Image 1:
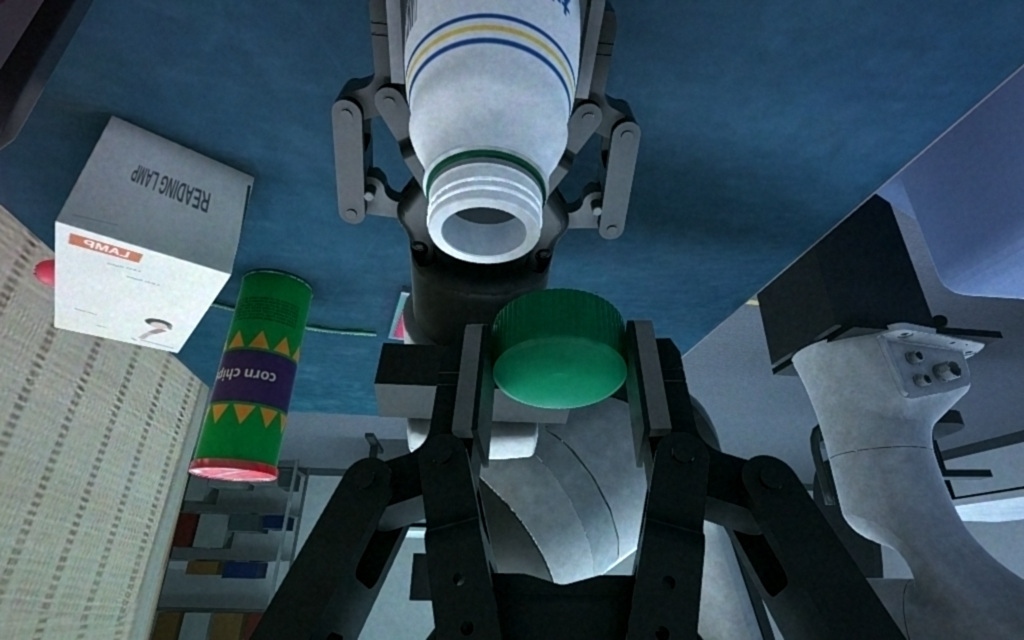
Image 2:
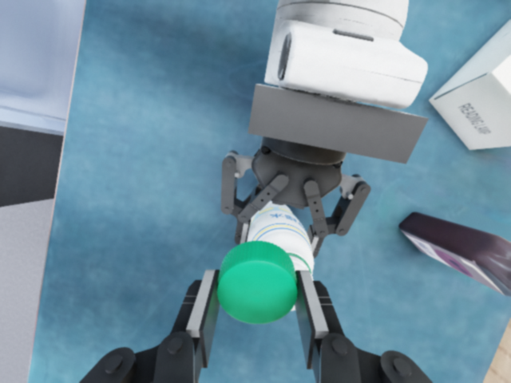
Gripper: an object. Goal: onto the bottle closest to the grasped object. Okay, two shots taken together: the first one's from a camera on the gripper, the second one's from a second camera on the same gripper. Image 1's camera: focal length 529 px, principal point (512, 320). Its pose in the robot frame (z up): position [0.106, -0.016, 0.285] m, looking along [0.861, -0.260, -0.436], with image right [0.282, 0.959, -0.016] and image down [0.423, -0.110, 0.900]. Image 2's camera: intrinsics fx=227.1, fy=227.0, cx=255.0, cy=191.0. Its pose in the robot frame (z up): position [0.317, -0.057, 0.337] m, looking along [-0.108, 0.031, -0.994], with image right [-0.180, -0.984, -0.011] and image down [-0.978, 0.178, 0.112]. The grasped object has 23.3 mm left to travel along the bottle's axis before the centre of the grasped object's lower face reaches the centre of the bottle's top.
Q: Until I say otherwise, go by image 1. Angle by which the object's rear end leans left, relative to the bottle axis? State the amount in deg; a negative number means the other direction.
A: 1
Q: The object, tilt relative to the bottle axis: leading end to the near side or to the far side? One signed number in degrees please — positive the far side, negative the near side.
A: 13
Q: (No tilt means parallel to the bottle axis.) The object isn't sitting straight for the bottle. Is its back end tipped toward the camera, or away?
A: Toward
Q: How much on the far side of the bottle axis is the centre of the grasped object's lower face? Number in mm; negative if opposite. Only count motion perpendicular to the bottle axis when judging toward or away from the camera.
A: 20
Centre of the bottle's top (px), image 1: (484, 234)
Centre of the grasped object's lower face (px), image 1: (558, 332)
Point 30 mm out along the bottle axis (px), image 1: (480, 322)
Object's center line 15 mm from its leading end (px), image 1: (559, 371)
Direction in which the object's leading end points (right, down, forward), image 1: [0.03, -0.78, 0.63]
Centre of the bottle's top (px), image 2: (288, 288)
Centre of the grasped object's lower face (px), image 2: (257, 272)
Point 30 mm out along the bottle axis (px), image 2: (296, 317)
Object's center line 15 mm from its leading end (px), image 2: (257, 292)
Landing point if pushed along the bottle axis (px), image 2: (257, 256)
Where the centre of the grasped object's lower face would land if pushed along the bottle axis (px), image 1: (556, 269)
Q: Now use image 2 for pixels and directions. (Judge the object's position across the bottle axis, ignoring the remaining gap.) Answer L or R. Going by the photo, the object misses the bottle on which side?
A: L
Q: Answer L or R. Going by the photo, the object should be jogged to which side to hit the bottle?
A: R
